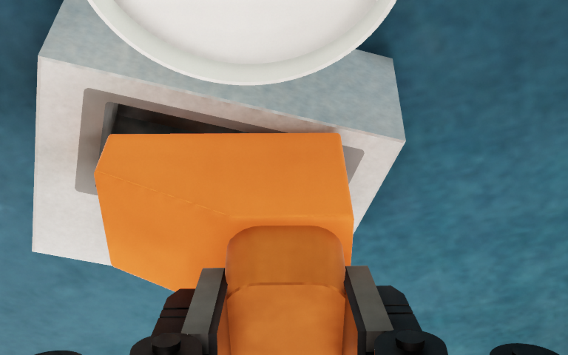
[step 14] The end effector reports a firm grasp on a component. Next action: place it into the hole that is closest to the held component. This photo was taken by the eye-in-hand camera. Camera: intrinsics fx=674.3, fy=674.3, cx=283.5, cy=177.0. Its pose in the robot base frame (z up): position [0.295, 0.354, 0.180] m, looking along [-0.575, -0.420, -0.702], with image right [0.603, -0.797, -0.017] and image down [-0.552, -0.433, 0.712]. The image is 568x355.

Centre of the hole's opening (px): (215, 171)
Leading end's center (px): (227, 181)
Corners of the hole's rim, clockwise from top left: (105, 100), (342, 153), (305, 230), (94, 188)
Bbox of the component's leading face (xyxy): [107, 132, 340, 226]
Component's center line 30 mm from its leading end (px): (220, 249)
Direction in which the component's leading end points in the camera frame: [-0.01, -0.56, 0.83]
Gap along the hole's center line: 5.2 mm
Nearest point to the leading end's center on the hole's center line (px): (213, 184)
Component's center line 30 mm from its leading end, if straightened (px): (218, 265)
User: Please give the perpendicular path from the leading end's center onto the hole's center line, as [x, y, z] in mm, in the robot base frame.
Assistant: [-3.5, 2.4, 0.0]
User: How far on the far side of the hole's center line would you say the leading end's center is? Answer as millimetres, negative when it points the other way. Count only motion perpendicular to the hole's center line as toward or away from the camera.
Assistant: -1.9
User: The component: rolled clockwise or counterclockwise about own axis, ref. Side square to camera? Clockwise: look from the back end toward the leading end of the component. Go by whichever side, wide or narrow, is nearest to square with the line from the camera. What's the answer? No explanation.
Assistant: Counterclockwise
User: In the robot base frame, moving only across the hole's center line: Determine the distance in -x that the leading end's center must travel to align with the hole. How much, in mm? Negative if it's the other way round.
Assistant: +3.5
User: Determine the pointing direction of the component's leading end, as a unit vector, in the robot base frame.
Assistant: [-0.17, -0.09, -0.98]
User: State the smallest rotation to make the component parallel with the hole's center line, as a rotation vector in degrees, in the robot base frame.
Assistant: [5, -10, 0]
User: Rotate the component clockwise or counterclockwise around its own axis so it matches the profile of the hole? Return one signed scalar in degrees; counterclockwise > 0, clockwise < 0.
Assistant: -16
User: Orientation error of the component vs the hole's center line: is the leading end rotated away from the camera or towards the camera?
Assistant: Away
